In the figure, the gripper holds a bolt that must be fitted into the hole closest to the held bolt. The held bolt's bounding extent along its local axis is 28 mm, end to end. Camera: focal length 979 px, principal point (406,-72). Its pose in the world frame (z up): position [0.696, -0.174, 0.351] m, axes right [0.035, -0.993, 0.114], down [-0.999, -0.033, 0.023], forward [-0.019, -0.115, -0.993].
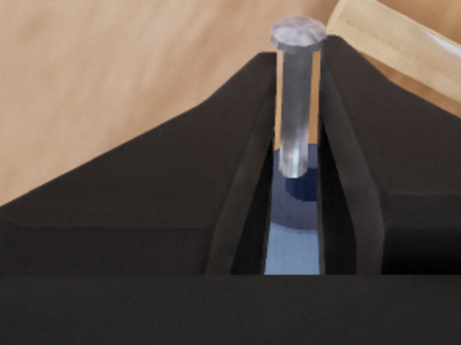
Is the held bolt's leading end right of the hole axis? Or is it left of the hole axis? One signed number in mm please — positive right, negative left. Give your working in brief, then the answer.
Leading end at (292,168), hole at (311,184)
Gap along the axis ≈ 7.0 mm
Pushed straight in, it lands at (291,202)
Its miss has a component of 18.8 px left
Scale that way ≈ 6.01 px/mm
Offset = 18.8 / 6.01 = 3.1 mm
Answer: -3.1

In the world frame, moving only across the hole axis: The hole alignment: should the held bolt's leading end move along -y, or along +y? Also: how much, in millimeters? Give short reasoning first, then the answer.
Move right ≈ 3.1 mm, along [-0.01, -1.00, 0.02]
Move farther from the camera ≈ 4.7 mm, along [0.40, -0.02, -0.92]
y: 3.1 × -1.0 + 4.7 × -0.02 = -3.2 mm
Answer: -y, 3.2 mm

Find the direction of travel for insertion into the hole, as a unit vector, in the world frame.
[-0.92, 0.00, -0.40]

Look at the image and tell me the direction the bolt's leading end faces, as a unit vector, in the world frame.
[-0.90, 0.01, -0.44]

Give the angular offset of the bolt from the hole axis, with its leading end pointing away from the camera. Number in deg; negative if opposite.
2

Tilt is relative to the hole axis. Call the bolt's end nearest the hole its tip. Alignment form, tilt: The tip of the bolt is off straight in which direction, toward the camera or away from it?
The tip is off straight by 2° away from the camera.

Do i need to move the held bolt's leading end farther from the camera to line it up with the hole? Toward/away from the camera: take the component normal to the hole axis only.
Yes

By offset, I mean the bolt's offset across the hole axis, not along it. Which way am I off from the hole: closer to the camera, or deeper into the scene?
Closer to the camera.
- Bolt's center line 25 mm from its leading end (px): (298,39)
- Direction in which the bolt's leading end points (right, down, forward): [-0.09, 0.89, 0.45]
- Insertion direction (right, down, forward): [-0.08, 0.91, 0.41]
